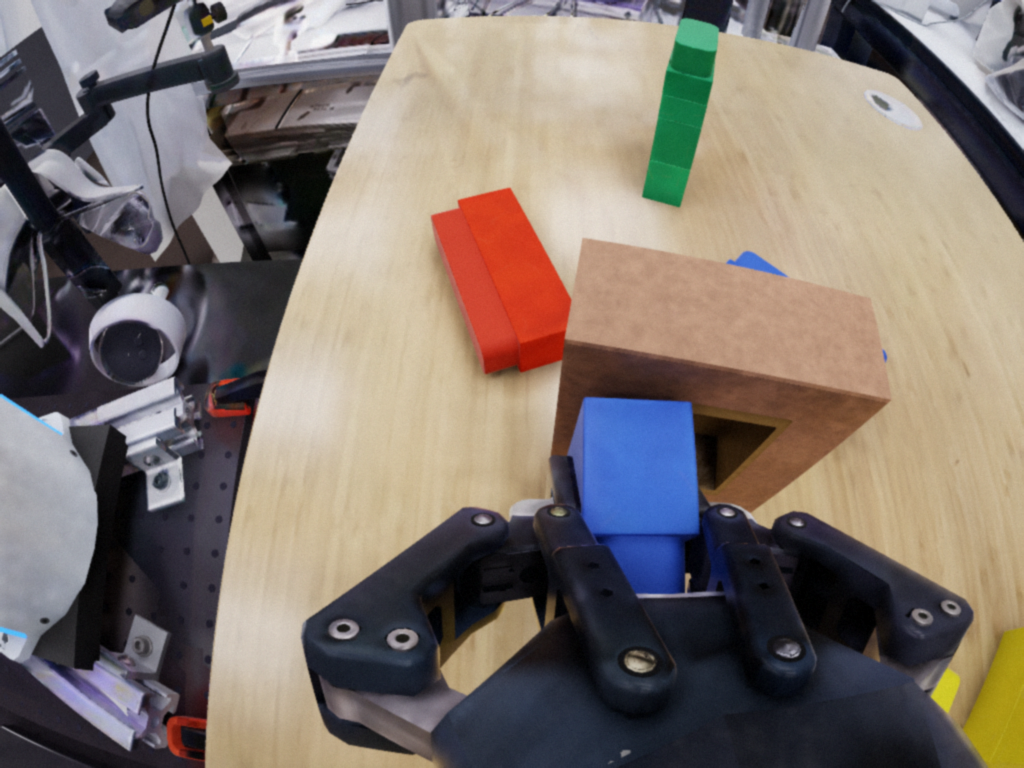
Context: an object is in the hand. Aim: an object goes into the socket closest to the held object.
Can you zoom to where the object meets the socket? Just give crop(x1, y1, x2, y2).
crop(410, 190, 940, 720)
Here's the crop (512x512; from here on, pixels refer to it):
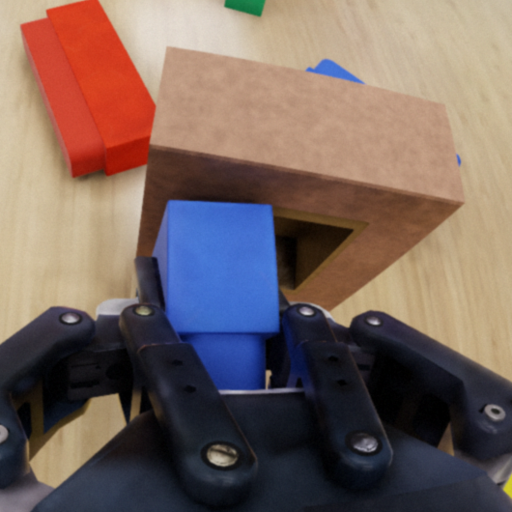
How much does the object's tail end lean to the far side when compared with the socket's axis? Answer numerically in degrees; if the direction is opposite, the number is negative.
6
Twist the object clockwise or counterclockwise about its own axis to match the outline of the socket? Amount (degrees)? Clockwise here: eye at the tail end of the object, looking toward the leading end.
1° counterclockwise
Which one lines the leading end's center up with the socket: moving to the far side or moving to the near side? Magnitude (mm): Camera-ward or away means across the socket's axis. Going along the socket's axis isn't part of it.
22.2 mm to the far side
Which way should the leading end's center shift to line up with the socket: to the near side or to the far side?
far side
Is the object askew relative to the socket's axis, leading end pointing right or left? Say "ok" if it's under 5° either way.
left
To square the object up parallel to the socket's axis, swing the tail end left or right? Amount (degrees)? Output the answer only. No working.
7° left
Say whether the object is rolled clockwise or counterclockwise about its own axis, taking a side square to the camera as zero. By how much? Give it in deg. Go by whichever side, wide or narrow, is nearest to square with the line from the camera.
11° clockwise
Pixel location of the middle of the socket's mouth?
(282, 258)
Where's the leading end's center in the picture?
(202, 238)
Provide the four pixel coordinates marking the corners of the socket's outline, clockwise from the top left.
(264, 214), (355, 229), (294, 290), (224, 279)
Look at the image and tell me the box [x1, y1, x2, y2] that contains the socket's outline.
[224, 214, 355, 290]
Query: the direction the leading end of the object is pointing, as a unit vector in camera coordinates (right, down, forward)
[0.06, -0.90, 0.43]
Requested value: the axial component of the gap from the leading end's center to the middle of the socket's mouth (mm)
4.6
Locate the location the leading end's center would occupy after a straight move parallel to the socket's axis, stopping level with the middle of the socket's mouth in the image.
(203, 227)
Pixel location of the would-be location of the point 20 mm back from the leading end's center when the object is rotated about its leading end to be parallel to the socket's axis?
(194, 293)
